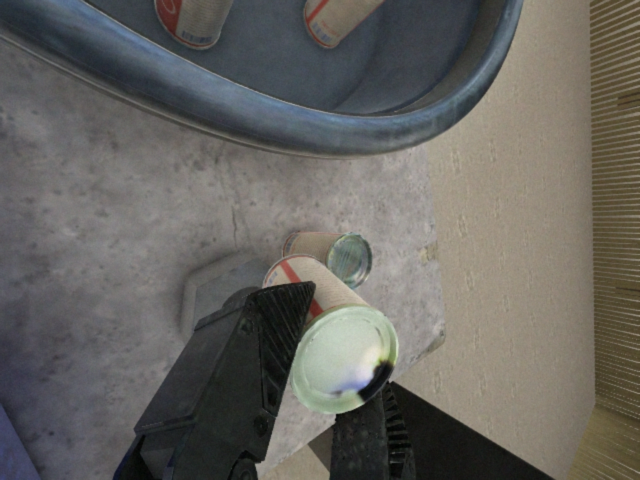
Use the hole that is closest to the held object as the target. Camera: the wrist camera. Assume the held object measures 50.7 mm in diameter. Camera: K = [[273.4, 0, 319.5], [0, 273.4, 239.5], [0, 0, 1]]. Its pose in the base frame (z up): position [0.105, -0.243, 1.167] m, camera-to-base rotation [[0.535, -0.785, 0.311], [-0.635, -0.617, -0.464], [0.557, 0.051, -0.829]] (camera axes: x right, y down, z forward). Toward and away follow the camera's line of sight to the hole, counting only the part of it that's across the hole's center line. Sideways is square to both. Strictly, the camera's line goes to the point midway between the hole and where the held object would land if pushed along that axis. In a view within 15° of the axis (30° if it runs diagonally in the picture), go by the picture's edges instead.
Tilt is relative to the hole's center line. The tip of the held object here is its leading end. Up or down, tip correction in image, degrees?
Down 16°
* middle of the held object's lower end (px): (297, 287)

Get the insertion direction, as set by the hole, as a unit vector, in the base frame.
[0.00, 0.00, -1.00]

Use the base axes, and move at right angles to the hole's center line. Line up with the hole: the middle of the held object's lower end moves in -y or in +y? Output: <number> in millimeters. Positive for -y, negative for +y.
5.2

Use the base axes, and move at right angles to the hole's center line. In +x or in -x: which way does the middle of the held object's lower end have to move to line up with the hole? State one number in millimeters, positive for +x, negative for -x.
-37.2

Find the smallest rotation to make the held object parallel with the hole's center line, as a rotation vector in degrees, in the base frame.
[6, 16, 0]
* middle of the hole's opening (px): (250, 318)

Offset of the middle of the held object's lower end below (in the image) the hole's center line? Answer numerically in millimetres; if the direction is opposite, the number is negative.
-37.5

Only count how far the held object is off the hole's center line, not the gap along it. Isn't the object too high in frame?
Yes
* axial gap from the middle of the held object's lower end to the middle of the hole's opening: 44.0 mm
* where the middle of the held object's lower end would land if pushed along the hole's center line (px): (272, 277)

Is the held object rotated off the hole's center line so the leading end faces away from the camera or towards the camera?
away
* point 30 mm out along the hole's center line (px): (264, 329)
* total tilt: 17°
